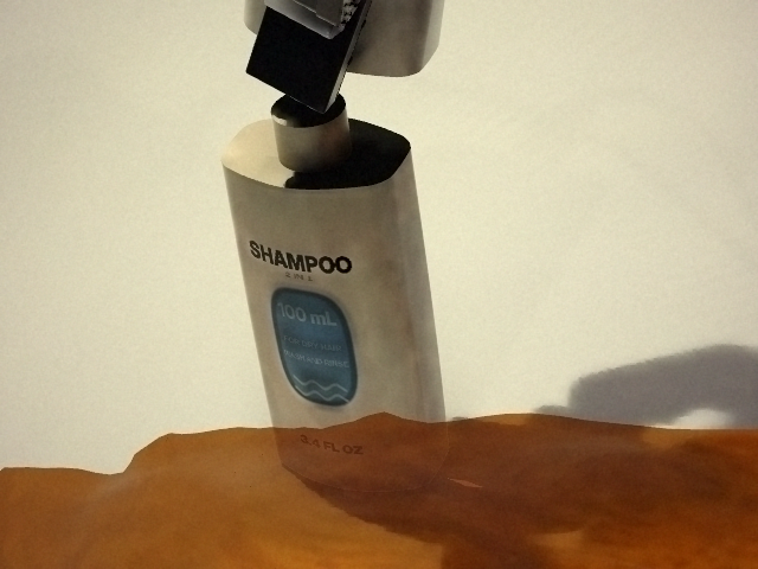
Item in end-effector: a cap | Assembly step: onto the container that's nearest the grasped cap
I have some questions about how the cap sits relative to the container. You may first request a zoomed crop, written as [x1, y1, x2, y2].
[120, 0, 440, 320]
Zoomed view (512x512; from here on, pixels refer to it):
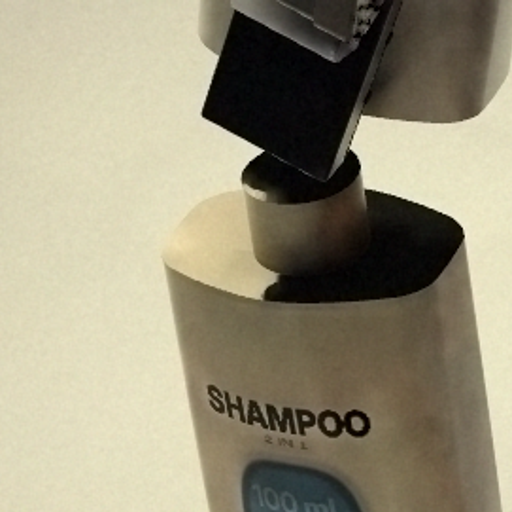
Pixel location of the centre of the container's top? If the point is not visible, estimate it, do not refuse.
(300, 171)
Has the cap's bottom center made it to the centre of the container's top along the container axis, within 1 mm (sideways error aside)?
No
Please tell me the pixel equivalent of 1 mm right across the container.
6.7
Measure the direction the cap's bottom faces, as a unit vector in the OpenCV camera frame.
[-0.09, 0.75, 0.66]
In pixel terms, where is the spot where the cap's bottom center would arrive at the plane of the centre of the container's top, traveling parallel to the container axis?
(368, 150)
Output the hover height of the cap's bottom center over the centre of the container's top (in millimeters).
17.7 mm
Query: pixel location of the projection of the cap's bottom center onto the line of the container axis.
(283, 68)
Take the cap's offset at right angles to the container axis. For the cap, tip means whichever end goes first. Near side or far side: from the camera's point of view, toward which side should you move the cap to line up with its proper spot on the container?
Near side
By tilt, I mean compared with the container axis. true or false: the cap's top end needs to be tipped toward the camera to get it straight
false
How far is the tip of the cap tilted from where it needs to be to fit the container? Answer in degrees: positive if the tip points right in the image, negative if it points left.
-12°
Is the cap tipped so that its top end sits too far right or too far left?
right
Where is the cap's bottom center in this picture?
(353, 47)
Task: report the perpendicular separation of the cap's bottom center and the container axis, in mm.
11.0 mm
